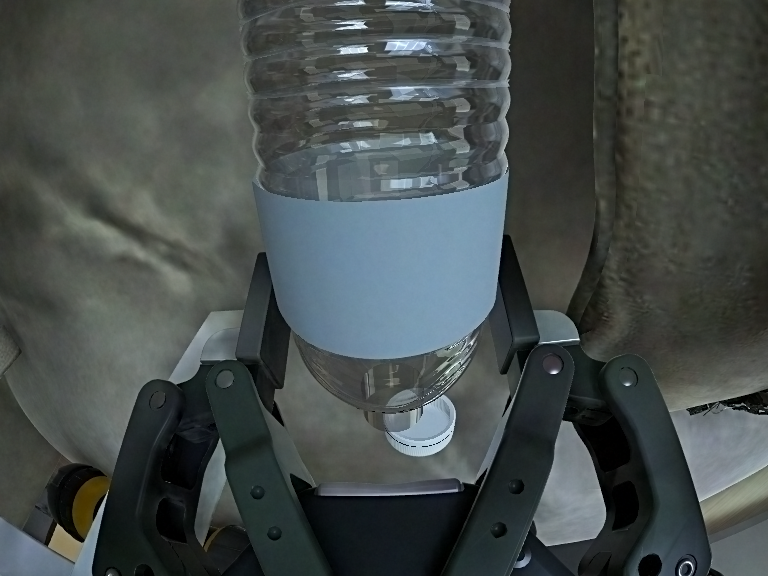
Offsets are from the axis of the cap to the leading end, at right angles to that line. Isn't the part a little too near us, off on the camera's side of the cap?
No
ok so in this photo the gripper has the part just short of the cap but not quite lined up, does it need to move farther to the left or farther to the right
farther to the right
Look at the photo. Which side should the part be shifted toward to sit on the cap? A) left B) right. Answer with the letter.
B
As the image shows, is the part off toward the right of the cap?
No
